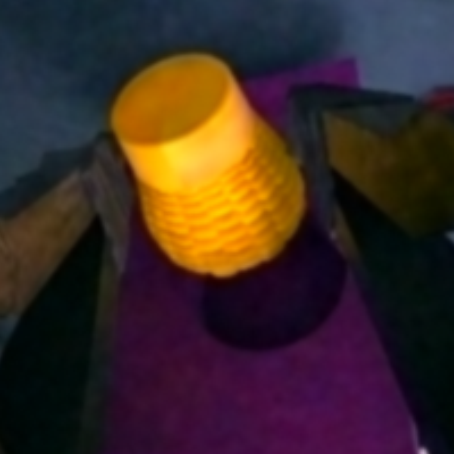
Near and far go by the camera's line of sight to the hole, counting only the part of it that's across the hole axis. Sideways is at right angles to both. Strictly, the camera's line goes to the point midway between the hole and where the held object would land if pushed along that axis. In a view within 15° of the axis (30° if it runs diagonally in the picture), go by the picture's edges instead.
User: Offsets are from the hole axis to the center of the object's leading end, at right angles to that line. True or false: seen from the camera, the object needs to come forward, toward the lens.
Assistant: True
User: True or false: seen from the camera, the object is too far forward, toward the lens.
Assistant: False
